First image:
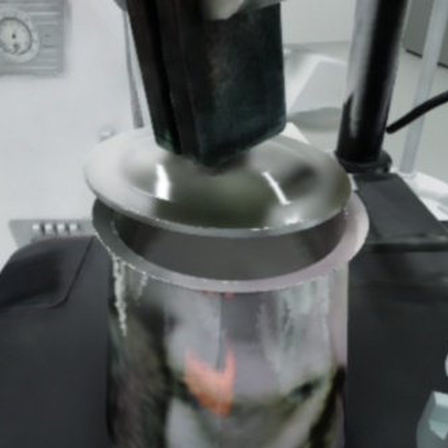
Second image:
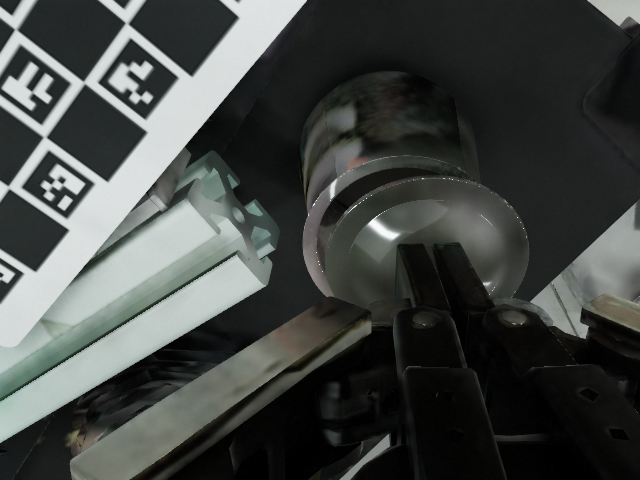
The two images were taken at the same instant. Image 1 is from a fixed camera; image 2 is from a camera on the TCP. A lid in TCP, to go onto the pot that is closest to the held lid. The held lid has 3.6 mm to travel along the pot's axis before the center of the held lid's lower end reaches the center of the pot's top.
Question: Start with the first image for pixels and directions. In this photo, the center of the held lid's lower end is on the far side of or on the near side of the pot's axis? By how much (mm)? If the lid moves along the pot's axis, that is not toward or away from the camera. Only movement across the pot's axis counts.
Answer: far side, 7 mm

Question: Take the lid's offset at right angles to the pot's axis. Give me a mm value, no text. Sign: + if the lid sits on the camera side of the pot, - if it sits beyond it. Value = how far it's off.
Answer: -7

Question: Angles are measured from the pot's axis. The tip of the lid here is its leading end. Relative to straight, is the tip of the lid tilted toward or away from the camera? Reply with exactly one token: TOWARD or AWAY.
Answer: TOWARD

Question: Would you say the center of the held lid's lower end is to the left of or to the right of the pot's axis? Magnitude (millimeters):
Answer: left, 2 mm

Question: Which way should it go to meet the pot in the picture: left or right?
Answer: Right

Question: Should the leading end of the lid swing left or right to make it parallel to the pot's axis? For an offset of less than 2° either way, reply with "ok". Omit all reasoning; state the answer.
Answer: right
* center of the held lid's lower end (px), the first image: (215, 169)
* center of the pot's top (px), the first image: (227, 199)
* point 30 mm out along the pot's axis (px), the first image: (229, 48)
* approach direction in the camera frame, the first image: [0.02, 0.87, 0.50]
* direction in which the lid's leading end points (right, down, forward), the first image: [-0.05, 0.89, 0.45]
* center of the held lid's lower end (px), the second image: (425, 261)
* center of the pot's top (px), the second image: (400, 246)
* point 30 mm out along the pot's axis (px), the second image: (409, 310)
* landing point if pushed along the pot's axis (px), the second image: (423, 254)
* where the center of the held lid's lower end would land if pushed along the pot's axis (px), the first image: (215, 183)

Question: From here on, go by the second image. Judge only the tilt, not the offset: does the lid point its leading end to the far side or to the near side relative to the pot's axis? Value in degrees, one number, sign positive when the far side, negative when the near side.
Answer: -5

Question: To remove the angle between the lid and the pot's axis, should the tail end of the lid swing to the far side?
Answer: no

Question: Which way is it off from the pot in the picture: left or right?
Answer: Right
